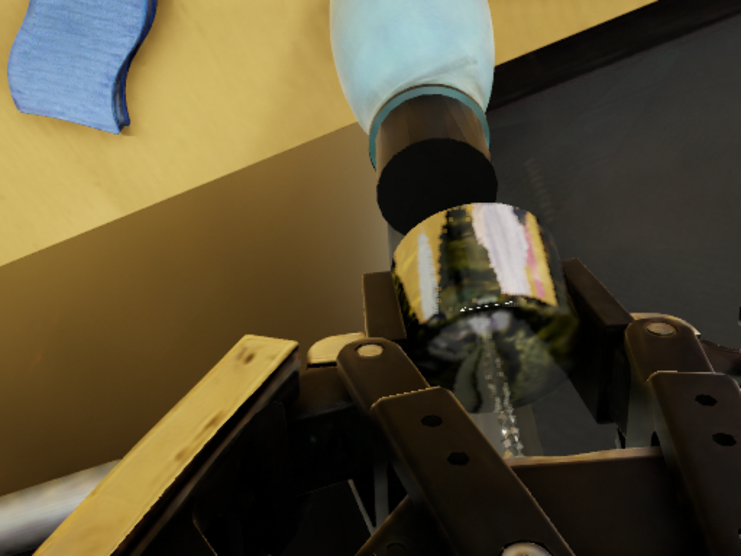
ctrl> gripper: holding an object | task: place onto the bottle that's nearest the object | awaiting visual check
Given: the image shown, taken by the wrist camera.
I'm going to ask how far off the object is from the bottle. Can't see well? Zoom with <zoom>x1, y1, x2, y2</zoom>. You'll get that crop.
<zoom>240, 50, 670, 480</zoom>
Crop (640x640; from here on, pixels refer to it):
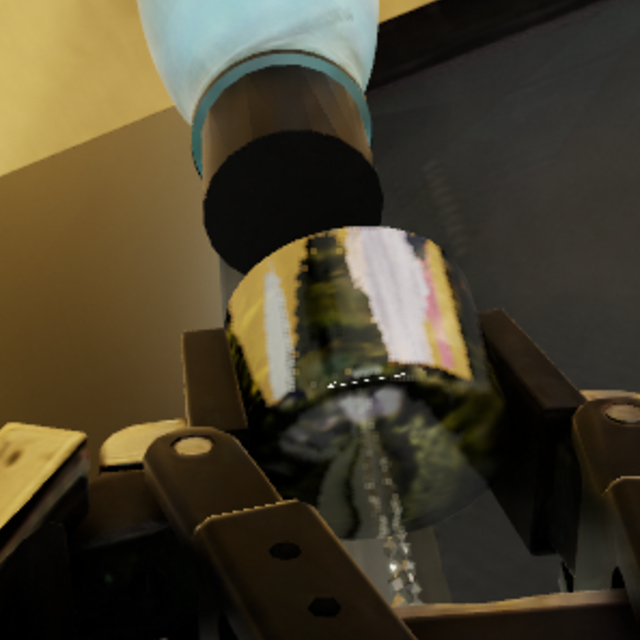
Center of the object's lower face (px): (346, 318)
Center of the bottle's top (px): (293, 212)
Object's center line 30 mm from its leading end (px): (376, 470)
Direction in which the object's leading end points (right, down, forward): [-0.04, -0.72, 0.69]
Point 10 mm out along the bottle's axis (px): (298, 240)
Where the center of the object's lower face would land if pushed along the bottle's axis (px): (322, 205)

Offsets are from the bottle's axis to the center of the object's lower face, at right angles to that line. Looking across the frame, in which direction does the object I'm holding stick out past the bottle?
To the right.

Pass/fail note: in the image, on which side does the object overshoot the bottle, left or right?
Right

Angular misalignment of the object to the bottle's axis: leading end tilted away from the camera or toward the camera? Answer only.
Toward

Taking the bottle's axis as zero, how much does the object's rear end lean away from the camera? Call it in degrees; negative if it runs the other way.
+9
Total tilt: 9°
